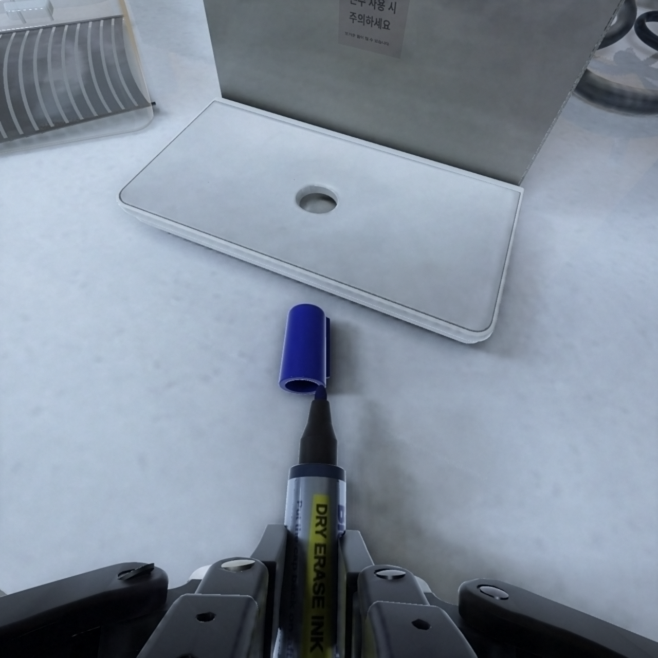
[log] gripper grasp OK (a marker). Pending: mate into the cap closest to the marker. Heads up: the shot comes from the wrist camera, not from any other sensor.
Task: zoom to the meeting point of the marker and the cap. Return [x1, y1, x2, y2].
[270, 350, 390, 470]
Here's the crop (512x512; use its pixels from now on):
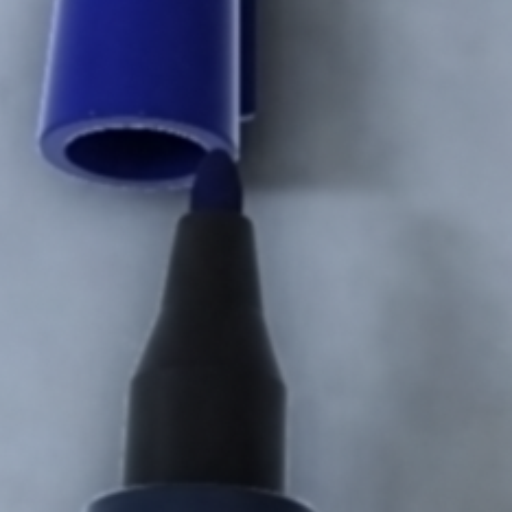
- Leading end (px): [218, 148]
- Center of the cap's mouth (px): [137, 154]
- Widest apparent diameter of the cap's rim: 147 px
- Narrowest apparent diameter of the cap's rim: 54 px
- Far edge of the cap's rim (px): [137, 181]
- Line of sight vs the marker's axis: 65.4°
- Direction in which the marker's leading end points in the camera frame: [0.03, -0.84, 0.54]
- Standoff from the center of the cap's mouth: 3 mm
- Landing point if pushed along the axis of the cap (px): [219, 118]
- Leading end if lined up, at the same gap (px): [135, 183]

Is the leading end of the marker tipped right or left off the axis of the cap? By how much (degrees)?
0.4° right

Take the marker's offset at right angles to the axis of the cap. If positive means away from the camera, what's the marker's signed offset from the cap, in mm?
-9 mm

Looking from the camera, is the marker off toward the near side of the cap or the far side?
Near side

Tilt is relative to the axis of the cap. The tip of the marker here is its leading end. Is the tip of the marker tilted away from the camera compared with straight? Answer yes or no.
yes

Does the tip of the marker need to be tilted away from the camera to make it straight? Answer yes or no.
no
